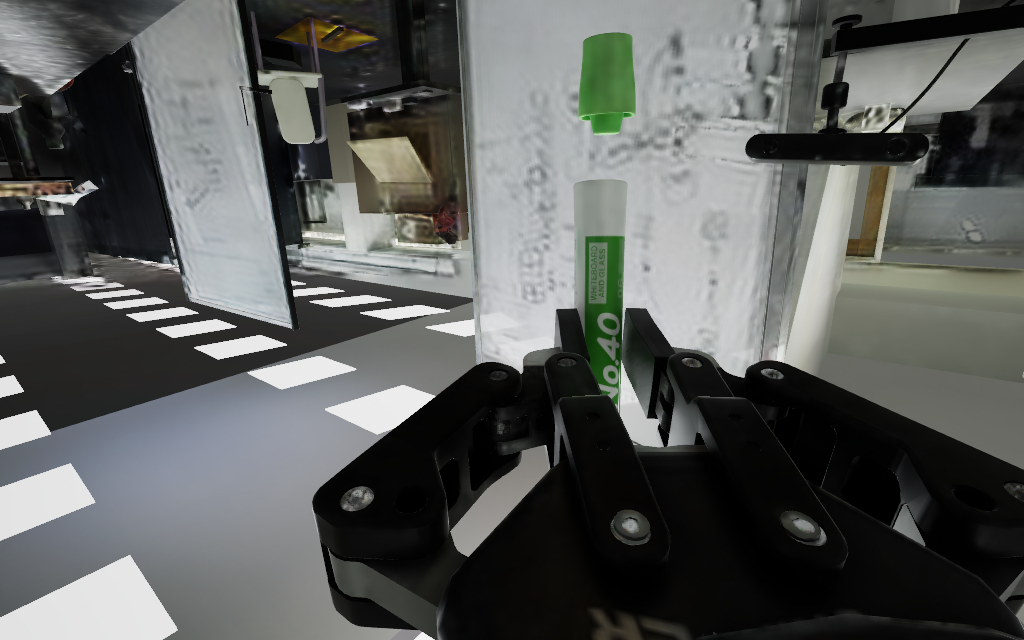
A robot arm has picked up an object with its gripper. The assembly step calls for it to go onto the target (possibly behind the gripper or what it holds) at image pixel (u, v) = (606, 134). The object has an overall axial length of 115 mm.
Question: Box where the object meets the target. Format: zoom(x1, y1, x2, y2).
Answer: zoom(540, 120, 710, 290)
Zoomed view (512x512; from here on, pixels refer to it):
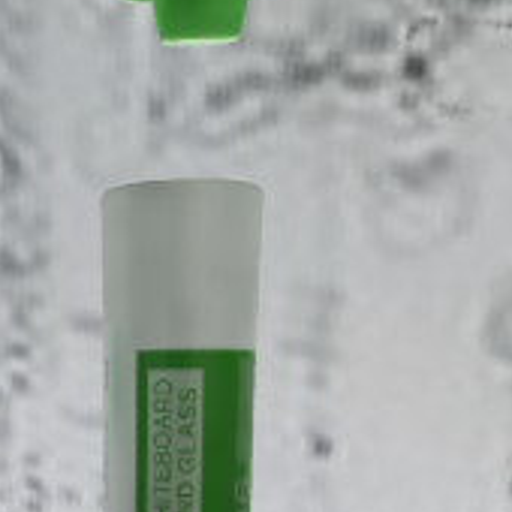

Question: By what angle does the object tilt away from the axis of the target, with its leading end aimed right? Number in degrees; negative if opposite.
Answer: 0

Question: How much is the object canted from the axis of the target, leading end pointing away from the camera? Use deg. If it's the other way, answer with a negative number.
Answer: 9

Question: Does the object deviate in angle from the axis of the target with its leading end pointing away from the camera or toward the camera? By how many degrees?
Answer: 9° away

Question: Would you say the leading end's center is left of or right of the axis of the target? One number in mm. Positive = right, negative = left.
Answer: -1.8

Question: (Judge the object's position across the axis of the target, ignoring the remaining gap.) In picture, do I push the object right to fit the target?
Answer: Yes

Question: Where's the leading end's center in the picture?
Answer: [181, 190]

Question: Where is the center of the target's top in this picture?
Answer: [199, 42]

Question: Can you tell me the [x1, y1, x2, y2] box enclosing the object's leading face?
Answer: [100, 176, 264, 202]

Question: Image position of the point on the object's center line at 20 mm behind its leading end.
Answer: [178, 367]

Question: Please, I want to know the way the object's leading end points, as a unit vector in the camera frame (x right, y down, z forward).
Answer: [-0.01, -0.99, -0.13]

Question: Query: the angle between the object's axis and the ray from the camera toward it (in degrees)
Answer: 81

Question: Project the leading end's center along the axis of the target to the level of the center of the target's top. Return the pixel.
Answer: [183, 43]

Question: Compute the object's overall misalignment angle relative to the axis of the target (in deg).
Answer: 9
